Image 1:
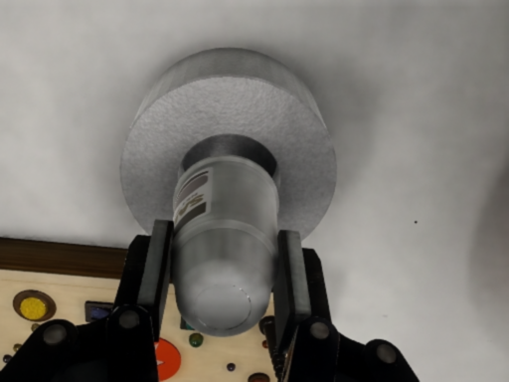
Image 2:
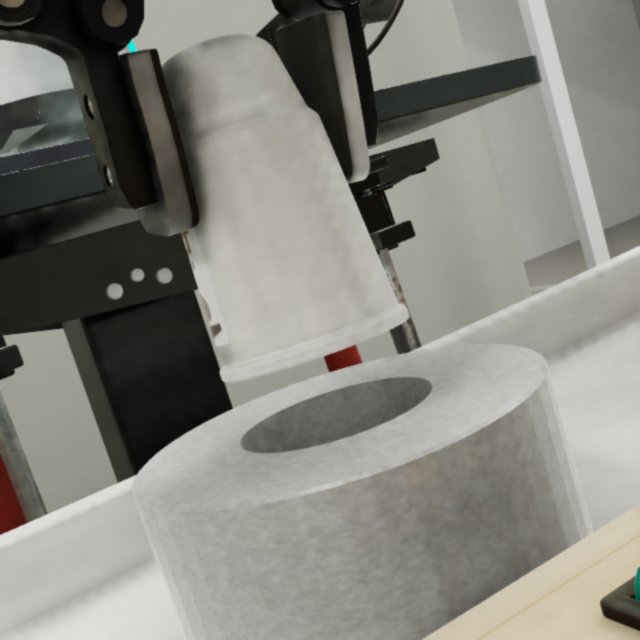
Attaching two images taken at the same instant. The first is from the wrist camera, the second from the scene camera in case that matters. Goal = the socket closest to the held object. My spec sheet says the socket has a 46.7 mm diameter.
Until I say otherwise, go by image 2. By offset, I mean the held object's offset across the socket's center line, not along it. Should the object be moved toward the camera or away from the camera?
away from the camera
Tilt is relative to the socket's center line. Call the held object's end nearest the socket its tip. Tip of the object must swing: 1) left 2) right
1
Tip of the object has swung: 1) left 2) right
2
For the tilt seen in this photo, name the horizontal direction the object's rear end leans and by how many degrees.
Left, 2°
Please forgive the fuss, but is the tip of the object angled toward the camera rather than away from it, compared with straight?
Yes
